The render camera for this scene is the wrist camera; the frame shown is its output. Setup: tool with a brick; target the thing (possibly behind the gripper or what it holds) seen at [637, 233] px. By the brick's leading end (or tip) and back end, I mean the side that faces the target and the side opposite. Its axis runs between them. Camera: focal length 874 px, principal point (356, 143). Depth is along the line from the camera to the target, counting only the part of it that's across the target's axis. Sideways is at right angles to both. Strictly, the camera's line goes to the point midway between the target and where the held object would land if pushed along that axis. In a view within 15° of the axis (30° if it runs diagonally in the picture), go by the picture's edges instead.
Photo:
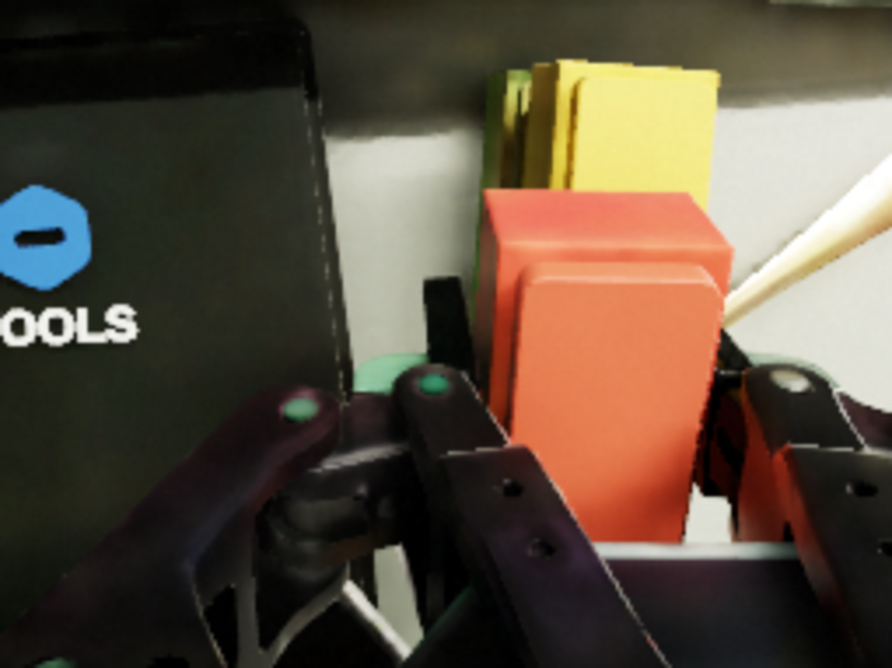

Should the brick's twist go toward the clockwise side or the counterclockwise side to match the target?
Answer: clockwise

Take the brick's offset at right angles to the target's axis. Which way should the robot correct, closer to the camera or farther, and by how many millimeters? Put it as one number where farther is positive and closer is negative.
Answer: +6.7 mm

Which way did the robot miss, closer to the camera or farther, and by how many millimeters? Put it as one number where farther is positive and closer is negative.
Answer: -6.7 mm

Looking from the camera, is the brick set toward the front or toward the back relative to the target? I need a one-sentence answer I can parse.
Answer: It is set toward the front.

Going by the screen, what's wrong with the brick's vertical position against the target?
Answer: It's low

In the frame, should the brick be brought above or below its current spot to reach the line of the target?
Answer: Above

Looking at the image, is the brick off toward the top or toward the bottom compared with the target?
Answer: It's off toward the bottom of the image.

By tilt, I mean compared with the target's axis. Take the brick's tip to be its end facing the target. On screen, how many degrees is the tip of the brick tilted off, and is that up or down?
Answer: 19.1°, up

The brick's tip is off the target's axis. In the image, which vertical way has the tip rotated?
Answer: Up
